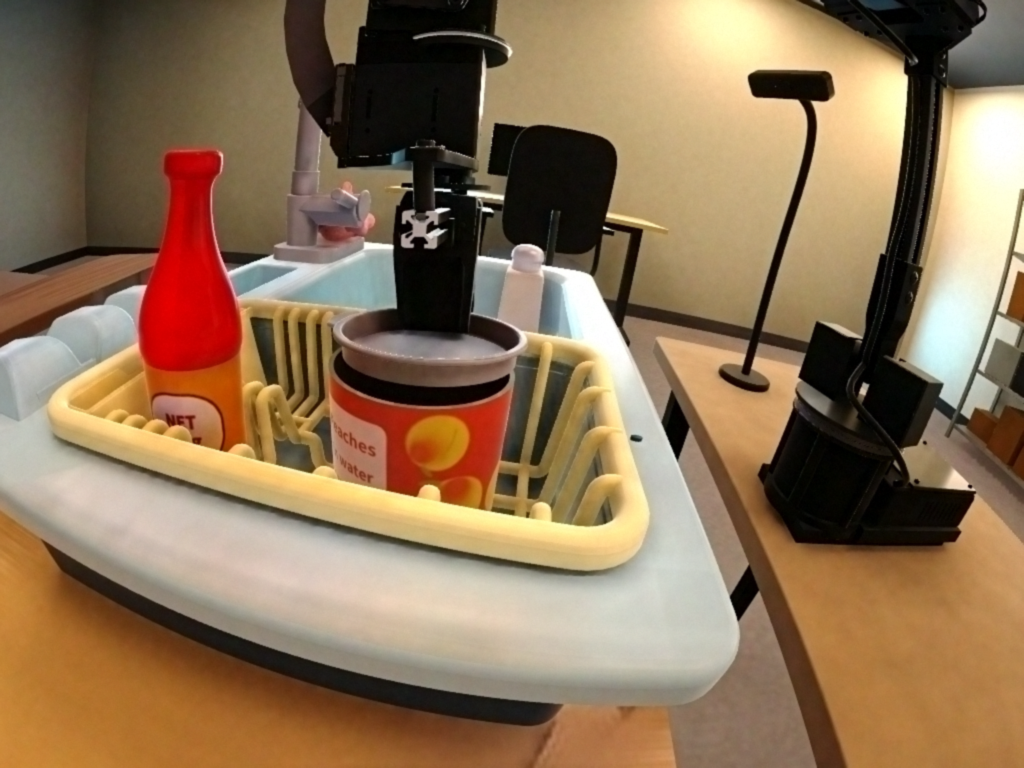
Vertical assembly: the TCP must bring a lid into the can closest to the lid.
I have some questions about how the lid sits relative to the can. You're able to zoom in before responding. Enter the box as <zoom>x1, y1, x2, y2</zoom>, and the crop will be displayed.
<zoom>300, 170, 600, 470</zoom>
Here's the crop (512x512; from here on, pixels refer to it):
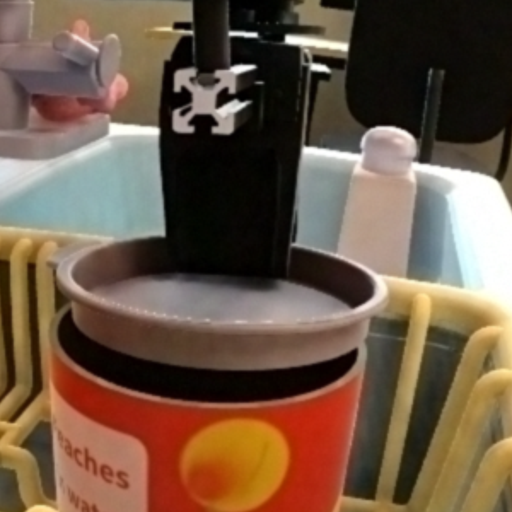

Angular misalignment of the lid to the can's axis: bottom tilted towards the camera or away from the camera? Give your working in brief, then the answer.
If it were straight, the lid would be seen about 68° from end-on
It's seen about 72° from end-on
Its top leans 72 - 68 = 4° away from the camera, so its bottom points towards the camera
=> towards

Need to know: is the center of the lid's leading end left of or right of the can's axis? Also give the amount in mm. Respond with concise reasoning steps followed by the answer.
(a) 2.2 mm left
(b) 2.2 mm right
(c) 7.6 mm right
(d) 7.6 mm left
Bottom at (220, 314), can at (208, 332)
Gap along the axis ≈ 3.2 mm
Pushed straight in, it lands at (219, 328)
Its miss has a component of 11.0 px right
Scale that way ≈ 5.0 px/mm
Offset = 11.0 / 5.0 = 2.2 mm
=> b

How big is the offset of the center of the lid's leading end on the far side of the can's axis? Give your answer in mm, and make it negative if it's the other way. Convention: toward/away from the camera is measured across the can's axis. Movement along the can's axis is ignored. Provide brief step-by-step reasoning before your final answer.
Bottom at (220, 314), can at (208, 332)
Gap along the axis ≈ 3.2 mm
Pushed straight in, it lands at (219, 328)
Its miss has a component of 4.2 px away from the camera
Scale that way ≈ 1.98 px/mm
Offset = 4.2 / 1.98 = 2.1 mm
=> 2.1
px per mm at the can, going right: 5.0
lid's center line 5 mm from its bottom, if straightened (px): (222, 290)
